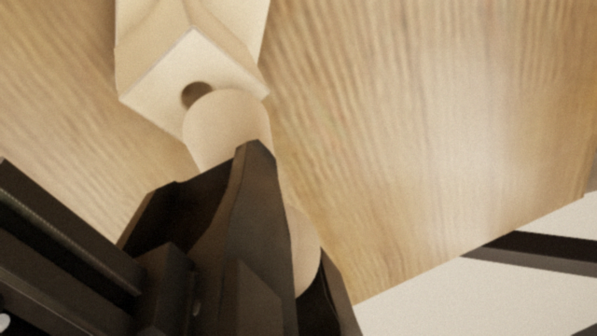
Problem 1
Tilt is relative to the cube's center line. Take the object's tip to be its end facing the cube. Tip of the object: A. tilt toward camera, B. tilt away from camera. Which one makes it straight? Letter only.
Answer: A
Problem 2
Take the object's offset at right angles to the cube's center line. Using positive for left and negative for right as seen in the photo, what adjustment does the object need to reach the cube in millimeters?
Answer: +4.7 mm
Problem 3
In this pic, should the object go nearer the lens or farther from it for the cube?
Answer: Nearer
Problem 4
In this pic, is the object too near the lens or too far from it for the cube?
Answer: Too far
